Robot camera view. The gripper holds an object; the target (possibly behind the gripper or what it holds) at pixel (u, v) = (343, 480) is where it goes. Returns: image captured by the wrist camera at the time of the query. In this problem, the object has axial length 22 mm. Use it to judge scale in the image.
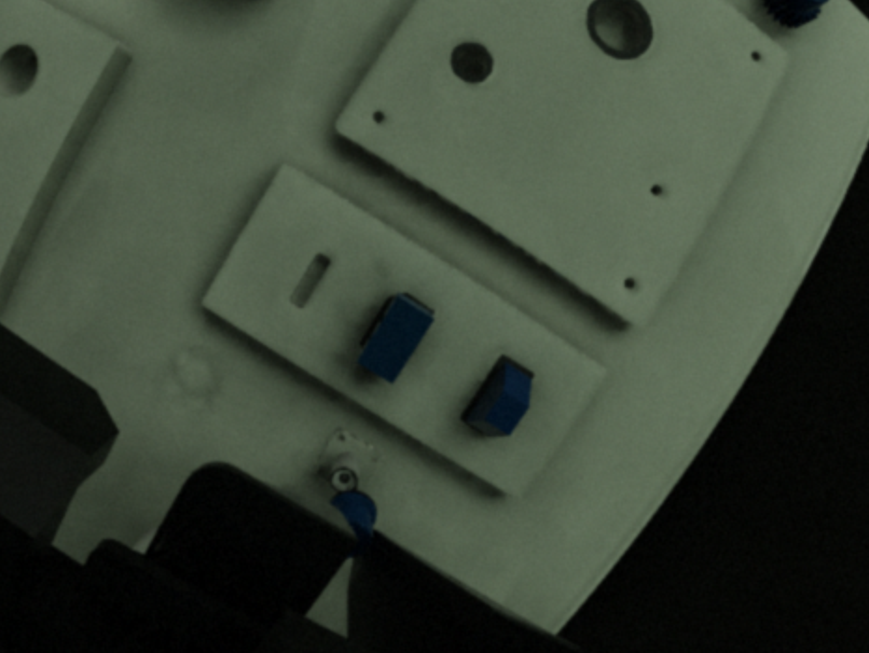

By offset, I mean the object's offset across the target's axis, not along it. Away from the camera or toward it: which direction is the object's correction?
Toward the camera.
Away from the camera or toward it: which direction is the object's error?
Away from the camera.
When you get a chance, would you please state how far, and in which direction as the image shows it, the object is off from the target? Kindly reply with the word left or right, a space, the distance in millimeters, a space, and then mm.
right 4.2 mm
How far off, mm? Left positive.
-4.2 mm
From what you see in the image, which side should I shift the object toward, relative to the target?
The left
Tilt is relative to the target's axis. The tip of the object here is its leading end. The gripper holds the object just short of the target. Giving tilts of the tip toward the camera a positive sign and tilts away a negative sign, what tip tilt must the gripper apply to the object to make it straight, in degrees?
-8°
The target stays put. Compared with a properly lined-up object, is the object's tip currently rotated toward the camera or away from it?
The tip is rotated 8° toward the camera.
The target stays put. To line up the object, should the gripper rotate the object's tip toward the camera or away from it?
Rotate the tip 8° away from the camera.
